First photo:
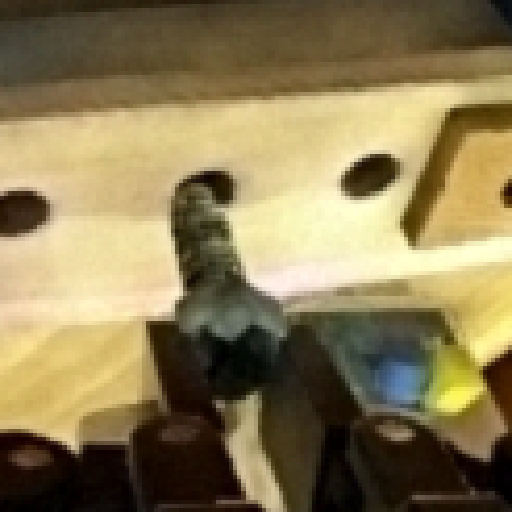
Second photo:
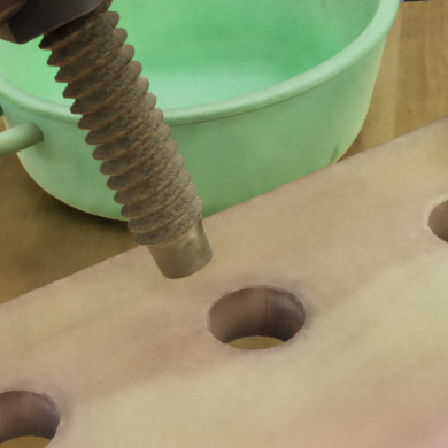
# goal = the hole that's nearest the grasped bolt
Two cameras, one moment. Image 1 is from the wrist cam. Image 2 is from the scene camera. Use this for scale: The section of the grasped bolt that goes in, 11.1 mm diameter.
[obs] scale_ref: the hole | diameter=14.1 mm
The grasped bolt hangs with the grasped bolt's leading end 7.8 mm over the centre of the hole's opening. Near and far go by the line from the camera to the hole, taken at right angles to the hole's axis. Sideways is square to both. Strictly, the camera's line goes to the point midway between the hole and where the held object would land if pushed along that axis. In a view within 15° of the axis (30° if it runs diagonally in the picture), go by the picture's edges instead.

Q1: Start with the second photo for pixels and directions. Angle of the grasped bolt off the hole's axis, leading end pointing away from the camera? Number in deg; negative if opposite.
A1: -11
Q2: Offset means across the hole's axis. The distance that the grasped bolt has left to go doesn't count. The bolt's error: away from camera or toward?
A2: Away from the camera.
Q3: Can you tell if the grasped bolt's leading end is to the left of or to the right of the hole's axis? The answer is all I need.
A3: left
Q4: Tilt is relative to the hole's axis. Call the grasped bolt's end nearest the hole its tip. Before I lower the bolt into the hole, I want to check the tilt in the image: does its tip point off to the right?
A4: Yes
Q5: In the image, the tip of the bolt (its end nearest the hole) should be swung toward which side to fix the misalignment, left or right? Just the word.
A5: left
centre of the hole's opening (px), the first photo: [204, 194]
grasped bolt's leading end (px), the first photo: [192, 199]
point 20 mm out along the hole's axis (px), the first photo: [232, 267]
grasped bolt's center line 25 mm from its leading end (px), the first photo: [210, 269]
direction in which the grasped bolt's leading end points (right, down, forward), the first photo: [0.03, -0.51, 0.86]
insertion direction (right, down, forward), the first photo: [-0.16, -0.74, 0.65]
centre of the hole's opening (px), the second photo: [254, 316]
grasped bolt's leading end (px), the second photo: [188, 264]
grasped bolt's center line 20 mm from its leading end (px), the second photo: [134, 150]
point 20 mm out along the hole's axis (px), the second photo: [251, 207]
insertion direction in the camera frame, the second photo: [0.19, 0.71, 0.67]
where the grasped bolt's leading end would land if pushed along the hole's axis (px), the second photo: [192, 304]
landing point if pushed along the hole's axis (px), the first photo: [182, 171]
